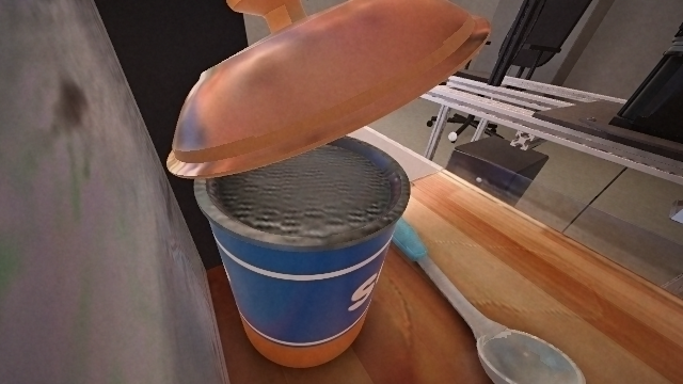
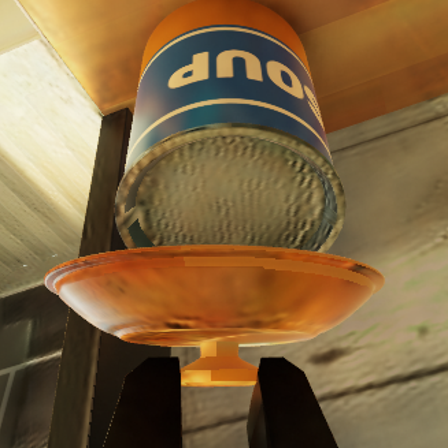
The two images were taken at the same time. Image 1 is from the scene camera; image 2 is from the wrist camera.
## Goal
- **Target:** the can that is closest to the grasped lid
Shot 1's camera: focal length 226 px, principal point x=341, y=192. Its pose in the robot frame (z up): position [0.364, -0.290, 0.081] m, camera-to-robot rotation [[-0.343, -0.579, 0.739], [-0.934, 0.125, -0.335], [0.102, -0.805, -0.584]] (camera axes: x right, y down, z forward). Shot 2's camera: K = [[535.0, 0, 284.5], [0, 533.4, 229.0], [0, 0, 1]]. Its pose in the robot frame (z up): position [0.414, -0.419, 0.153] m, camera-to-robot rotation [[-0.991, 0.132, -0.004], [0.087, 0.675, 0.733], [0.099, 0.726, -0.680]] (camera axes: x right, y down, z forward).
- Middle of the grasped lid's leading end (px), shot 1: x=313, y=83
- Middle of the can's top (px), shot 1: x=310, y=167
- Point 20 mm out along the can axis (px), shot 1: x=311, y=105
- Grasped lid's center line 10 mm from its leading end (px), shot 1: x=297, y=44
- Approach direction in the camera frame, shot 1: [-0.10, 0.81, 0.58]
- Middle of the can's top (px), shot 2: x=233, y=221
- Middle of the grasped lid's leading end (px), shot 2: x=220, y=287
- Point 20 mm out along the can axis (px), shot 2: x=235, y=274
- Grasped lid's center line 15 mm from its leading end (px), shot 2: x=219, y=346
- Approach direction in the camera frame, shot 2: [-0.10, -0.73, 0.68]
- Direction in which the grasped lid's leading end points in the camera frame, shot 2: [-0.02, -0.96, 0.30]
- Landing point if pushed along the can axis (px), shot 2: x=219, y=219
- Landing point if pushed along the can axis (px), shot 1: x=311, y=161
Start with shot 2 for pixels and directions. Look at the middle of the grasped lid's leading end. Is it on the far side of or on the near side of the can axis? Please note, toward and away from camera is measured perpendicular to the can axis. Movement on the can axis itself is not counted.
Near side
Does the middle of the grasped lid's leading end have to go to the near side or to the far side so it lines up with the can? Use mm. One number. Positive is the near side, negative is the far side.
-1
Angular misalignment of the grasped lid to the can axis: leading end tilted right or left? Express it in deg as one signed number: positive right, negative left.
2
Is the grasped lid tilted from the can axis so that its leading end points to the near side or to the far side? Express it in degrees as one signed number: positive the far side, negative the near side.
-26
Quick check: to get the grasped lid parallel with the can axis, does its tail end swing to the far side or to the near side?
Near side
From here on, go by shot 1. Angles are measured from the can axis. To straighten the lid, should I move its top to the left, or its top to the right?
Top to the right
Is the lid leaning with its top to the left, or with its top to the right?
Top to the left
